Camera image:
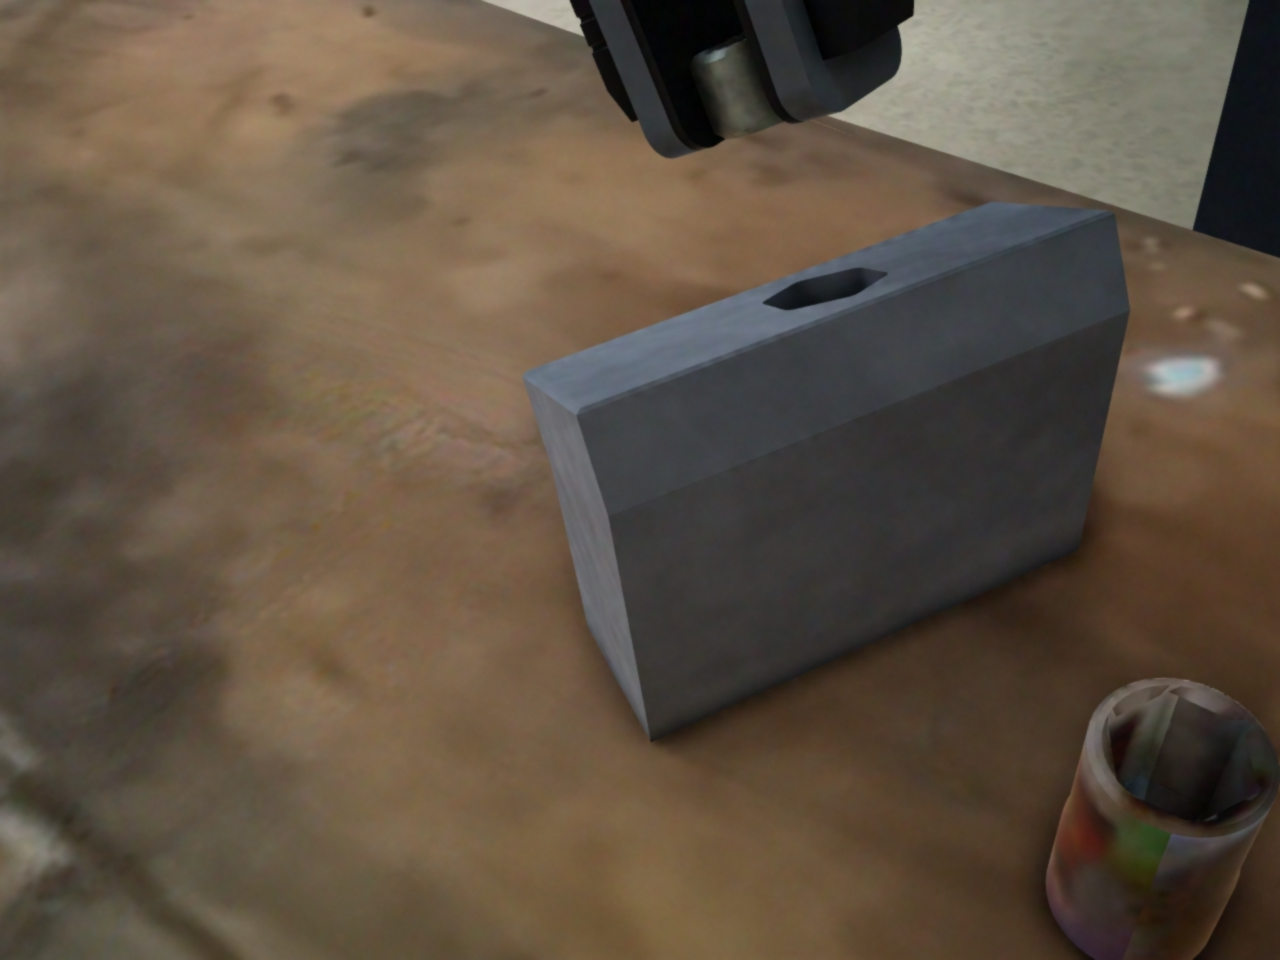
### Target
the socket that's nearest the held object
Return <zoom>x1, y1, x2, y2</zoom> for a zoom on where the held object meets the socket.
<zoom>620, 100, 940, 420</zoom>
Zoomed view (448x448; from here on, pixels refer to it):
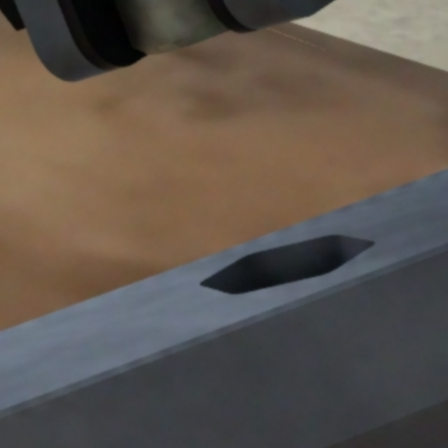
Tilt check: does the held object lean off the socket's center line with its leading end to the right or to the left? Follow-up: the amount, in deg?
6° right
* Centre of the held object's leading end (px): [218, 23]
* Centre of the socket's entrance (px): [286, 263]
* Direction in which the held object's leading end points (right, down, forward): [0.38, 0.86, 0.34]
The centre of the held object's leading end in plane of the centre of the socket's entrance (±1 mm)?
No
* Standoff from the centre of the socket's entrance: 24.3 mm
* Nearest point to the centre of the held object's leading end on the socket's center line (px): [227, 19]
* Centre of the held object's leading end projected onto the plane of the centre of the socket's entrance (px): [277, 269]
